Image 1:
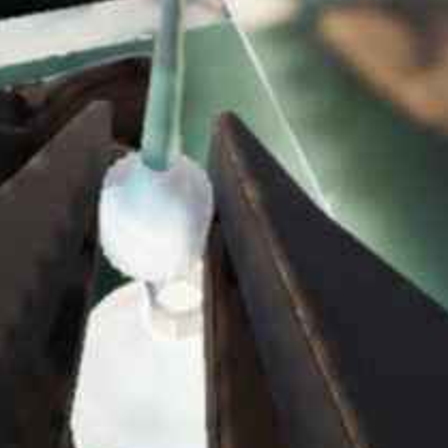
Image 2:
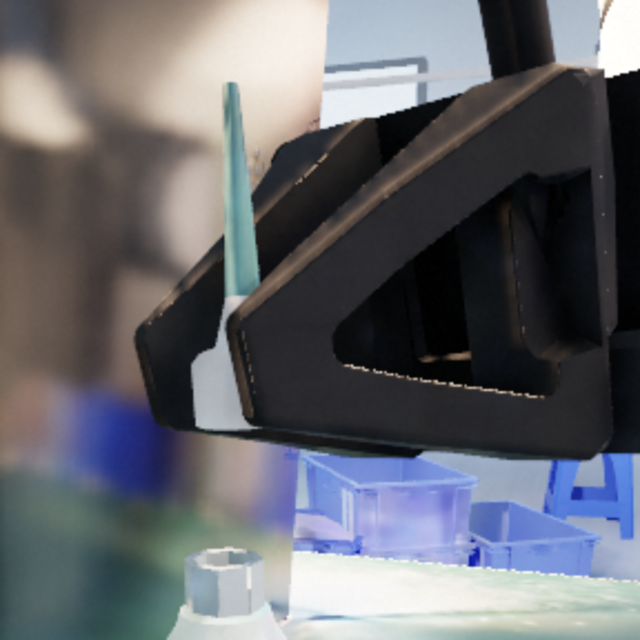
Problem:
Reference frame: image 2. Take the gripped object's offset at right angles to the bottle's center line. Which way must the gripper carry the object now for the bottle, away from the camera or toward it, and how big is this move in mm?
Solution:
Away from the camera, 1.1 mm.

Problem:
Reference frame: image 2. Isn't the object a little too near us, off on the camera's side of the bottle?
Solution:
Yes

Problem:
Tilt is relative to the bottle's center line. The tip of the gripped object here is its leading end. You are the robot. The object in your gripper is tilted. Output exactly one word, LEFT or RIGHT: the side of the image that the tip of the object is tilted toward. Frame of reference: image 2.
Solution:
RIGHT

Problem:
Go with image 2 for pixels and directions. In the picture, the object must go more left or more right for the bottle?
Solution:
More left

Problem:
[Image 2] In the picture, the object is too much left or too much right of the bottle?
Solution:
Too much right

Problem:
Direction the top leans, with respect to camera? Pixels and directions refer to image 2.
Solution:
Away from the camera.
